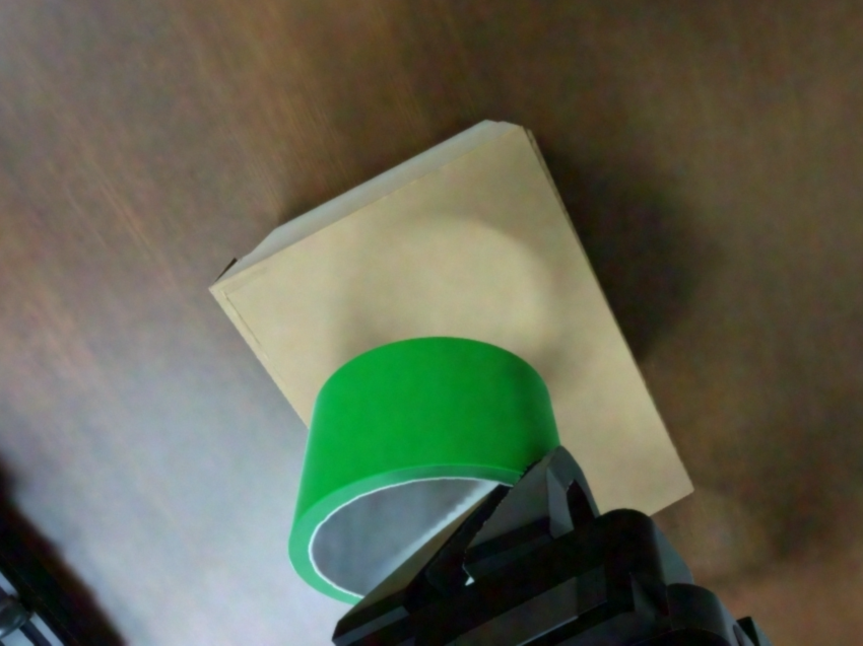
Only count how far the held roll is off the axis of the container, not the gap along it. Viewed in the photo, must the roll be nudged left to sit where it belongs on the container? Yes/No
No

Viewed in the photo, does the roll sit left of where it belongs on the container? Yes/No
Yes

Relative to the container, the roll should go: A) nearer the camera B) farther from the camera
B

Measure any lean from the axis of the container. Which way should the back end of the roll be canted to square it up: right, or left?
It should be canted right.

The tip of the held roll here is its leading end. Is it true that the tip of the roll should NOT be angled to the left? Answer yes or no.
no

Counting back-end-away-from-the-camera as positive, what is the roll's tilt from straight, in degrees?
21 degrees
